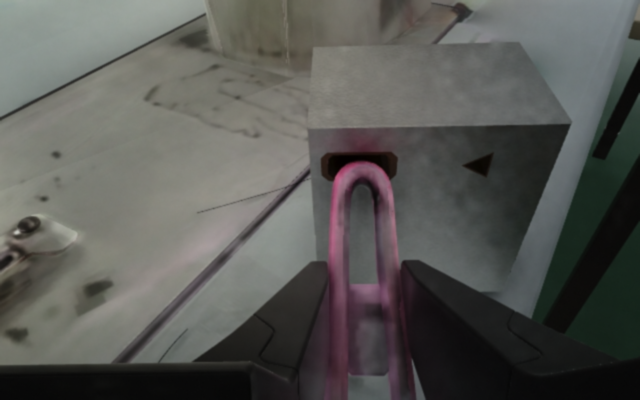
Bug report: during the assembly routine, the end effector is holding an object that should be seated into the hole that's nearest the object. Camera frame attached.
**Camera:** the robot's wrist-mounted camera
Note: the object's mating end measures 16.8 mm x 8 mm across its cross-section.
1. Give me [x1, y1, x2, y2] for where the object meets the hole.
[230, 120, 510, 400]
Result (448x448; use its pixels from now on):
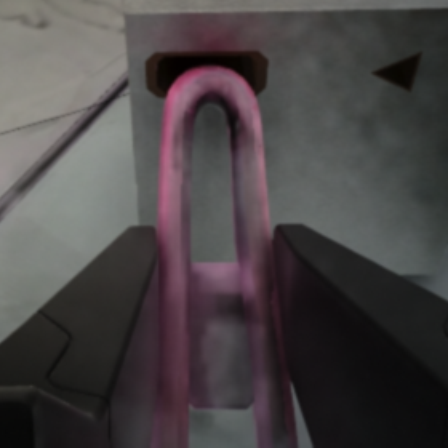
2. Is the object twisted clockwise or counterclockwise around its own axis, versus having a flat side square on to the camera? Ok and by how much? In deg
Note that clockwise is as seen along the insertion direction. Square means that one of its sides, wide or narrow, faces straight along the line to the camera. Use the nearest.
4.4 degrees clockwise
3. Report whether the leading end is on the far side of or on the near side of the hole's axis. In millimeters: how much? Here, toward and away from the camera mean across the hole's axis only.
1.7 mm to the near side
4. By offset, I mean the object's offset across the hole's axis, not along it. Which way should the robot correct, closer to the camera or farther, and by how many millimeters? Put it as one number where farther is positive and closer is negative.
+1.7 mm
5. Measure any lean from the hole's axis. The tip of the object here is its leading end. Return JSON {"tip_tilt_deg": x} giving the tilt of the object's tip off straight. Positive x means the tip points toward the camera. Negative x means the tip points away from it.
{"tip_tilt_deg": 19.4}
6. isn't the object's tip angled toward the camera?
yes
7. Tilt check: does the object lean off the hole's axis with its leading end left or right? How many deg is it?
1.2 degrees right
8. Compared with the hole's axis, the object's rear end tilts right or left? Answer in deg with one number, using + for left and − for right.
1.2
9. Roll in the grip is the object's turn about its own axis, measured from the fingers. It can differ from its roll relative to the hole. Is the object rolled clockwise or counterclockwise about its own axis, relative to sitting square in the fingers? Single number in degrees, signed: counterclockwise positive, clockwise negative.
1.1
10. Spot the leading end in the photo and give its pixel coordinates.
(208, 72)
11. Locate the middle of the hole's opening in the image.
(206, 75)
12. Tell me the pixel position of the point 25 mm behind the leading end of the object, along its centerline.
(214, 209)
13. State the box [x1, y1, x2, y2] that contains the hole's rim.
[155, 55, 257, 94]
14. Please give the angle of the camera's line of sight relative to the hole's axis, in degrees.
39.8
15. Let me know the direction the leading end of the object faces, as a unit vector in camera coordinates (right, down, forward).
[0.01, -0.89, 0.45]
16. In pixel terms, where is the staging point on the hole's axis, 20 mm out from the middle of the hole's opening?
(211, 158)
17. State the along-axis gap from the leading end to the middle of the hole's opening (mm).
1.3
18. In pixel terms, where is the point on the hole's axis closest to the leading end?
(206, 80)
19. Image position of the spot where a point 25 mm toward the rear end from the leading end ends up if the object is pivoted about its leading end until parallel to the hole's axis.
(215, 180)
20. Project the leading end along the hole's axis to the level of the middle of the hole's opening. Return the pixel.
(208, 67)
